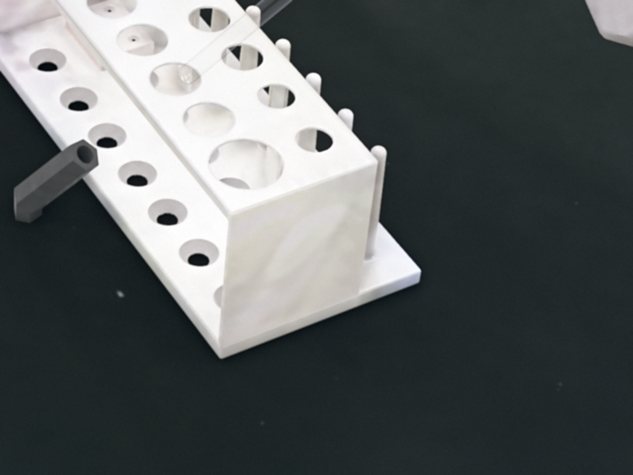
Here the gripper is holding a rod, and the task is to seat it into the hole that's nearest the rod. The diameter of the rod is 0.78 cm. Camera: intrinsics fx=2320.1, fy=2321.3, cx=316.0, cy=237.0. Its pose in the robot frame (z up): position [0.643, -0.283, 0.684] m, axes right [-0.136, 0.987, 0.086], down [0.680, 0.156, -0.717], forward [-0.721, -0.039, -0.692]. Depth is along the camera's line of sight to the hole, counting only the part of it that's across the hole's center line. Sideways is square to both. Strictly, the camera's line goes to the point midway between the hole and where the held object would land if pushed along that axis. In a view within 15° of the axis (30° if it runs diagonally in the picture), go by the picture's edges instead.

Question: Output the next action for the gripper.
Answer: It's lined up and straight, so push it straight in.

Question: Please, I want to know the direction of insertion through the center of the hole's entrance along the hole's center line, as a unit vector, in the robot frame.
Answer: [-0.17, -0.56, -0.81]

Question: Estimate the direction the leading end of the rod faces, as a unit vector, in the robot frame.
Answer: [-0.17, -0.53, -0.83]

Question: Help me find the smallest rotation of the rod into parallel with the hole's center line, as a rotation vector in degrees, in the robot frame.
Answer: [-2, 0, 0]
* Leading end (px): (183, 78)
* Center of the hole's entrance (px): (85, 154)
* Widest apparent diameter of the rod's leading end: 17 px
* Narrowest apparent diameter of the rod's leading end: 12 px
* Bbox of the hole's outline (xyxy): [76, 145, 93, 163]
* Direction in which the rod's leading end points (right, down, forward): [-0.57, 0.39, 0.72]
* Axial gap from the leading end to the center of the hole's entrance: 75.8 mm
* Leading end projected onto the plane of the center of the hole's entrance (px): (85, 153)
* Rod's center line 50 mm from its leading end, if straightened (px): (254, 23)
